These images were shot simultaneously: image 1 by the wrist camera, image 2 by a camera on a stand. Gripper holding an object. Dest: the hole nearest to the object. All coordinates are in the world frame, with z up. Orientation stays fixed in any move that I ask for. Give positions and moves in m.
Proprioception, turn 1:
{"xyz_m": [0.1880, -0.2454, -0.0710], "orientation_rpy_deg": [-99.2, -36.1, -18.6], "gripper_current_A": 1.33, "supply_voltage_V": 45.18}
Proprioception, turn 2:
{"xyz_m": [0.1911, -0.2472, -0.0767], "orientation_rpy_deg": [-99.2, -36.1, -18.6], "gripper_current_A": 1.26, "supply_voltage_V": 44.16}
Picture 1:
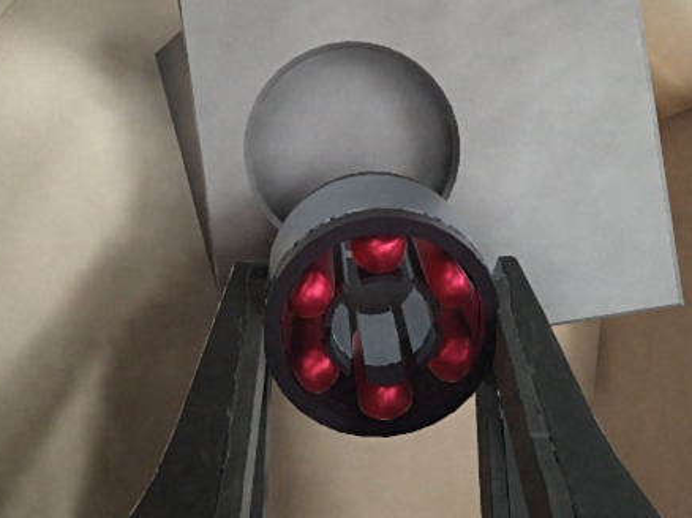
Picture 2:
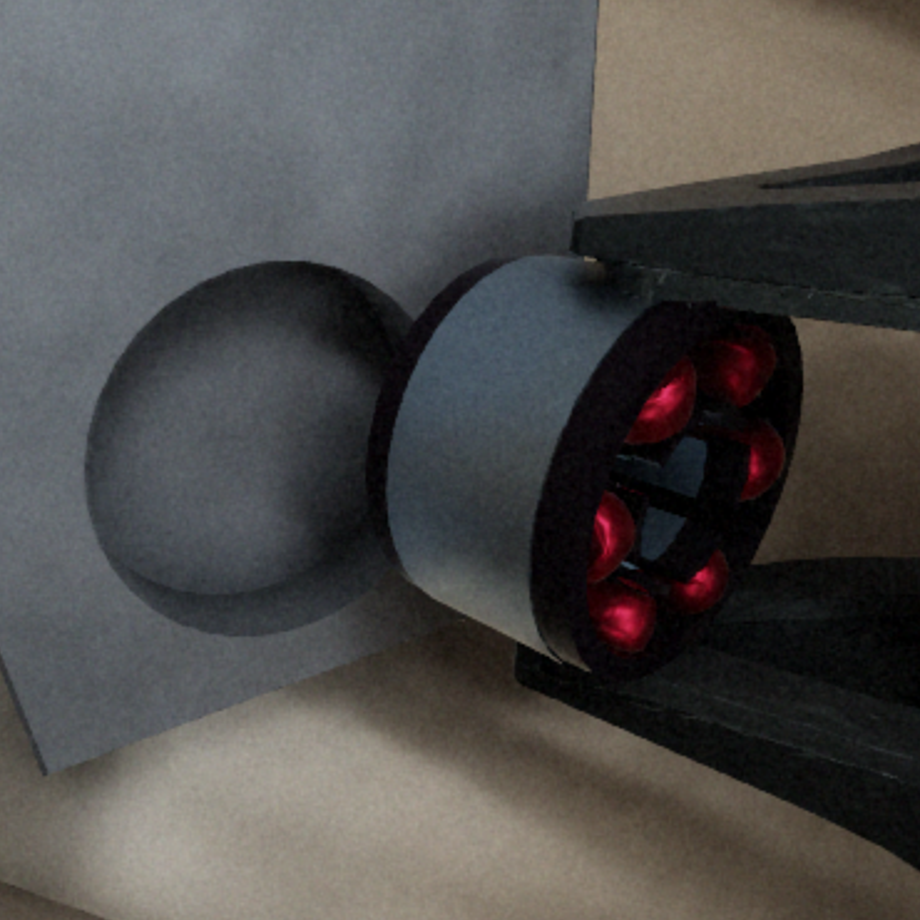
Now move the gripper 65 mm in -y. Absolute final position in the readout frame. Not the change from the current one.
[0.1911, -0.3122, -0.0767]
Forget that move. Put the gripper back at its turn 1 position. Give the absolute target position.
[0.1880, -0.2454, -0.0710]
